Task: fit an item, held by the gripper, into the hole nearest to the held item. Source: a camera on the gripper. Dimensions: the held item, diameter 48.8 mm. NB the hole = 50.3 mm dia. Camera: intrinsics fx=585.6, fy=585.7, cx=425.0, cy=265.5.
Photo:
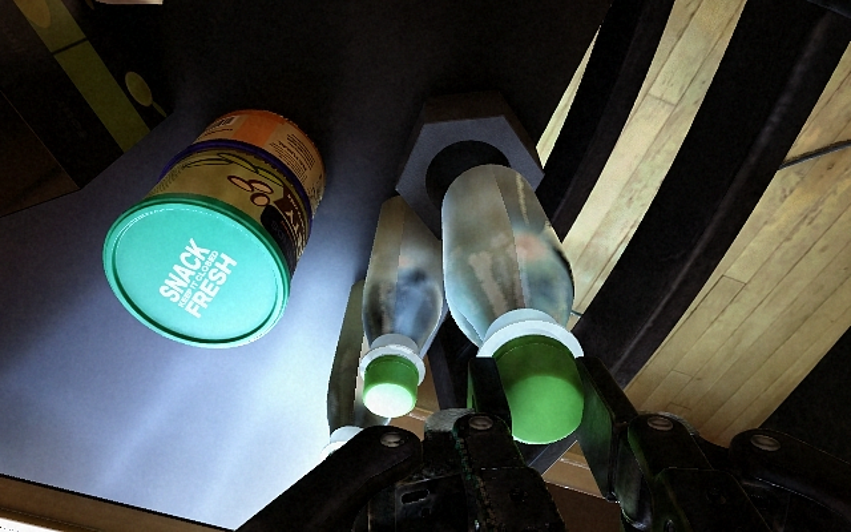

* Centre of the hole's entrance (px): (469, 182)
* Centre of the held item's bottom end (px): (489, 210)
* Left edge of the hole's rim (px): (425, 187)
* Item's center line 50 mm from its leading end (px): (498, 247)
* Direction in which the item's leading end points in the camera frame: [0.02, -0.41, 0.91]
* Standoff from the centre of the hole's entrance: 38.3 mm
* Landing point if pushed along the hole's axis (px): (485, 179)
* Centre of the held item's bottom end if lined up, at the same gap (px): (471, 214)
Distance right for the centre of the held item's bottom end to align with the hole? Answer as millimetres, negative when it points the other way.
-9.1
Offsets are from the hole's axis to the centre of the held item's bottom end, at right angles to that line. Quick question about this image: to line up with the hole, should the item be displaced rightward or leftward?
It should be displaced leftward.
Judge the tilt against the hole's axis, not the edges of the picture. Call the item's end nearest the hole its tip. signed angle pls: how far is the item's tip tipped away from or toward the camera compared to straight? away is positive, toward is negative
+9°
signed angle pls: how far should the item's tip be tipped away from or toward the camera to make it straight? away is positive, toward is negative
-9°
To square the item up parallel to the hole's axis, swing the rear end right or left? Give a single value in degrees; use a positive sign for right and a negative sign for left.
-2
